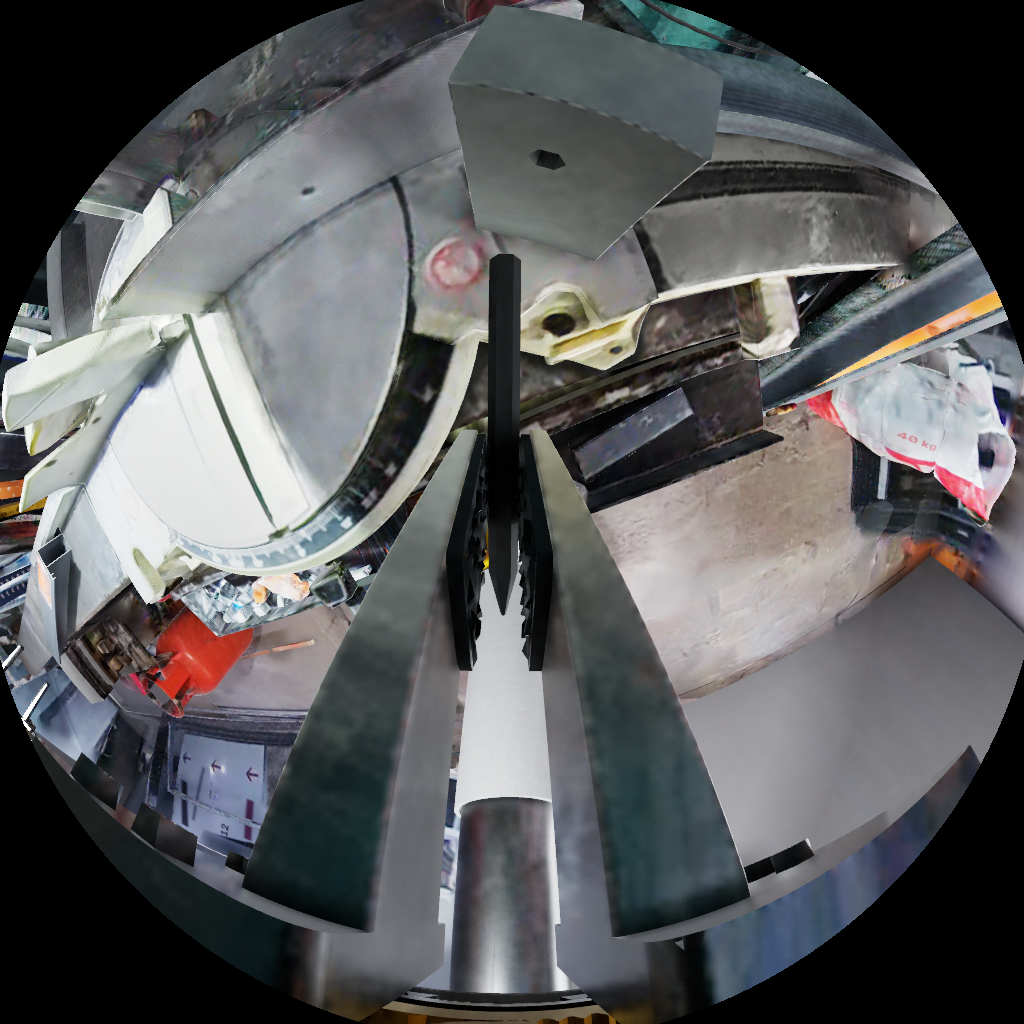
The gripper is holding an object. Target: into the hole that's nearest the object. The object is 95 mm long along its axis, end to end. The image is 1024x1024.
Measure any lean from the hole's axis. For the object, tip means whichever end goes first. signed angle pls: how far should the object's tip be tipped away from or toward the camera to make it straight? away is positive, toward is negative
-9°
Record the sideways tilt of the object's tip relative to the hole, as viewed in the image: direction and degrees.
Left, 14°
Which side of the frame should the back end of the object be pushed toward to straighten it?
Left
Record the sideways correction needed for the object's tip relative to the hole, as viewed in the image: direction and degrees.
Right, 14°
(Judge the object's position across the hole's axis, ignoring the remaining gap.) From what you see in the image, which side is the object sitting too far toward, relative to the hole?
The left
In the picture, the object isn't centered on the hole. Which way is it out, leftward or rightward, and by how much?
Leftward, 2 mm
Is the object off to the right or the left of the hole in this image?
The left
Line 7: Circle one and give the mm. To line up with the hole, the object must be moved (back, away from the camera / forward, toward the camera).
Forward, toward the camera, 2 mm
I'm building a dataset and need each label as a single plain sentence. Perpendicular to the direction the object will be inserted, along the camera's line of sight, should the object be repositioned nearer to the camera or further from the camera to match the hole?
It should be repositioned nearer to the camera.
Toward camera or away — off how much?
2 mm away from the camera.
